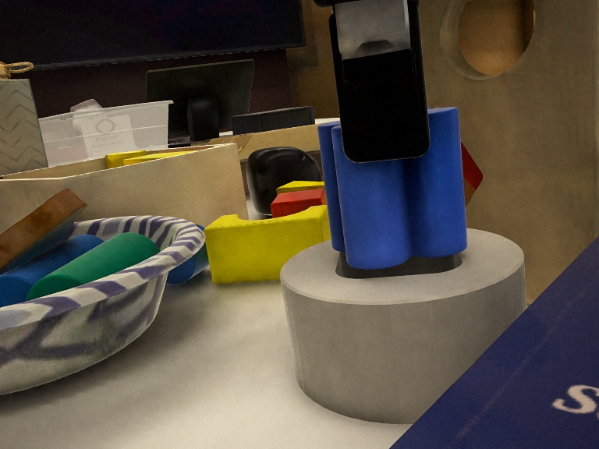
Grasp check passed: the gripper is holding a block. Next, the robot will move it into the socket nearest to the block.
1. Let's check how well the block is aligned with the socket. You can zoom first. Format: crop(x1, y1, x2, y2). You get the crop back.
crop(300, 130, 540, 370)
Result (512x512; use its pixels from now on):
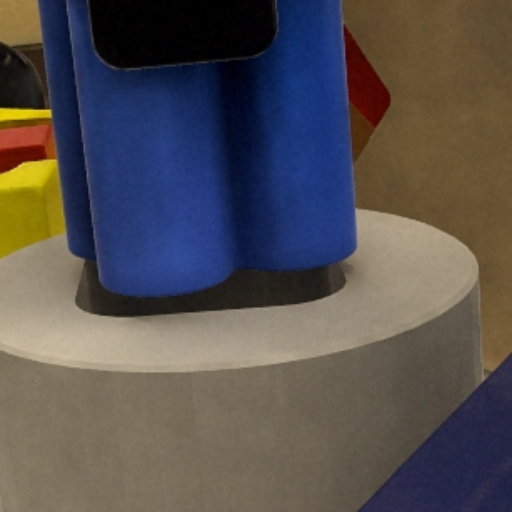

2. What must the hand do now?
Twist the block 19.1 degrees clockwise, as seen from its tail end. Then guide it straight in.

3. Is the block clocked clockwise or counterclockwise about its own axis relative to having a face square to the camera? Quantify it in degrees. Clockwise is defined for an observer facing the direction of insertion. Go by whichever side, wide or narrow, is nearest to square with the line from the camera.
counterclockwise, 18.5 degrees

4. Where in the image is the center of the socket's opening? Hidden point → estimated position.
[205, 269]

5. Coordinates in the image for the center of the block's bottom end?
[205, 247]

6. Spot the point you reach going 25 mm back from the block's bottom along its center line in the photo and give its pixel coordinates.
[188, 79]

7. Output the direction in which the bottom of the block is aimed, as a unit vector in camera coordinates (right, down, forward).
[0.14, 0.96, 0.24]

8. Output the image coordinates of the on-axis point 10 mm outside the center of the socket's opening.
[198, 203]

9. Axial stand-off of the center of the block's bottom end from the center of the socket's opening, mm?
3.3 mm

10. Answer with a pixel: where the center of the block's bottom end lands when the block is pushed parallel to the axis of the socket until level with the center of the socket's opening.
[207, 268]

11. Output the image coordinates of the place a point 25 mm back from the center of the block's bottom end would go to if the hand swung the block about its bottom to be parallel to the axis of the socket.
[188, 78]
